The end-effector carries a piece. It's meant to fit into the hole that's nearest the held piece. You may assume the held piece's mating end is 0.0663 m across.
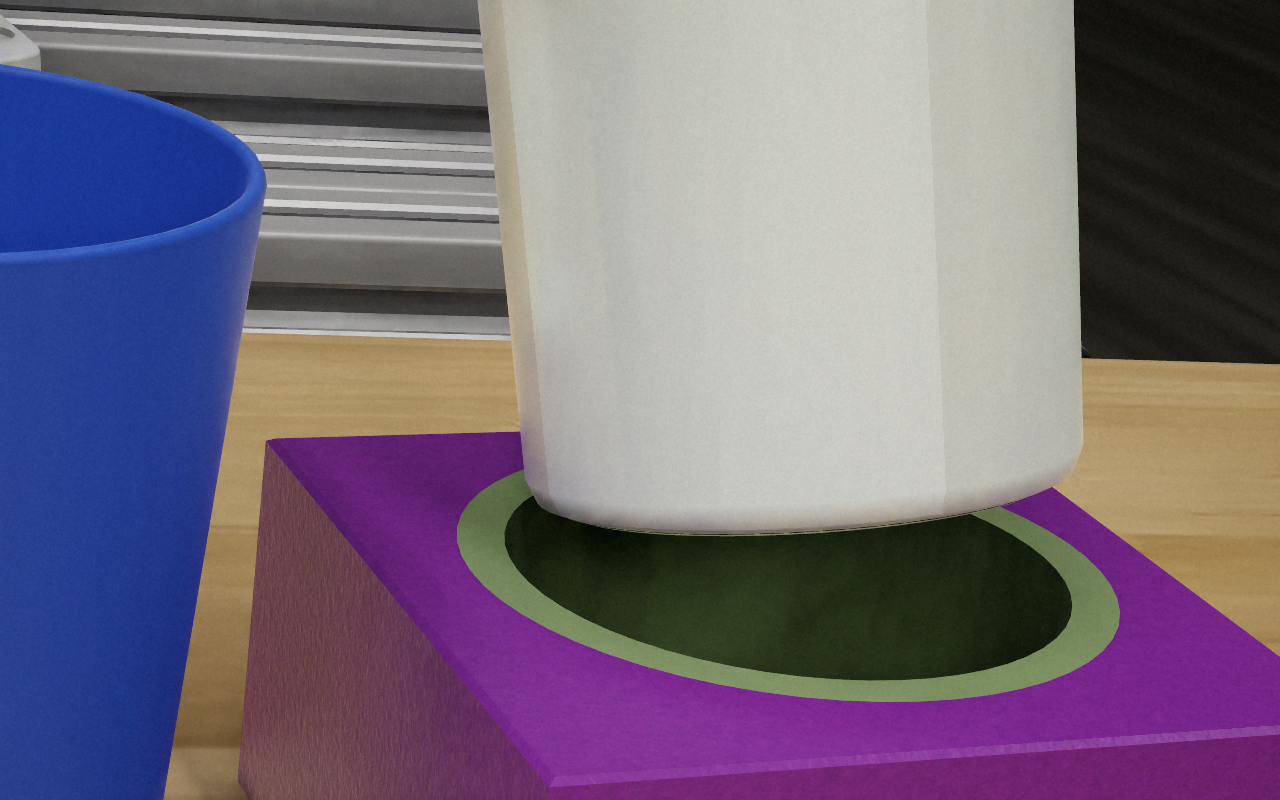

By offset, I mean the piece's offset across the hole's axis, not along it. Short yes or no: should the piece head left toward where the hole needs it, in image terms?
Yes
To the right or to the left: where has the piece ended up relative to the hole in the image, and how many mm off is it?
To the right, 0.8 mm
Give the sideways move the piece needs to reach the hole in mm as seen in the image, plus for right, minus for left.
-0.8 mm
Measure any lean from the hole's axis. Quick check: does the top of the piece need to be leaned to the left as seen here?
No.
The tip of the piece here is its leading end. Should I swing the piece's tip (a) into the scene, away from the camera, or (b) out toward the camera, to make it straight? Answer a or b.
a
